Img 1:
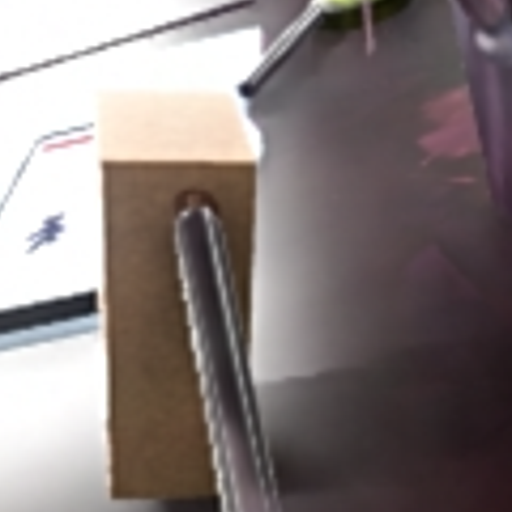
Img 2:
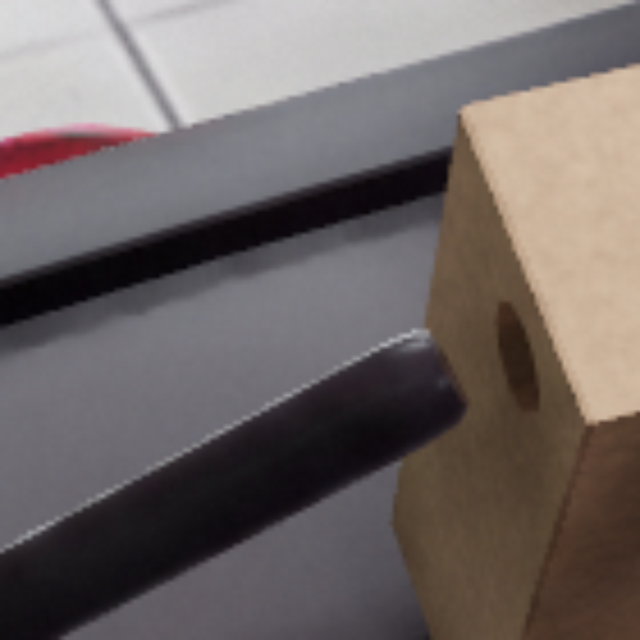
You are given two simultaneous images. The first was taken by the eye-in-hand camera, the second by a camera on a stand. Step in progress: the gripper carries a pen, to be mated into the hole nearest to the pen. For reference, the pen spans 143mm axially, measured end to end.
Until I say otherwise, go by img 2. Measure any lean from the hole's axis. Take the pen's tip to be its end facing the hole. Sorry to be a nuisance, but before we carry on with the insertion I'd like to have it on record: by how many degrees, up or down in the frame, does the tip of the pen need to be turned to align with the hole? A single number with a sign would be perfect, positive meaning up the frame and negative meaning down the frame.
-14°

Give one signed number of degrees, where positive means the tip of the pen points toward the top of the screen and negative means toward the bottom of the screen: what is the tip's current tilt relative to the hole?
14

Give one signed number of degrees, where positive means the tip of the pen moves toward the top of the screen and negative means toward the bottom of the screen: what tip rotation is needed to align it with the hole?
-14

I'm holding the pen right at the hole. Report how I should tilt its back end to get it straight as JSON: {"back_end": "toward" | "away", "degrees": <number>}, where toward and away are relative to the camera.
{"back_end": "toward", "degrees": 20}
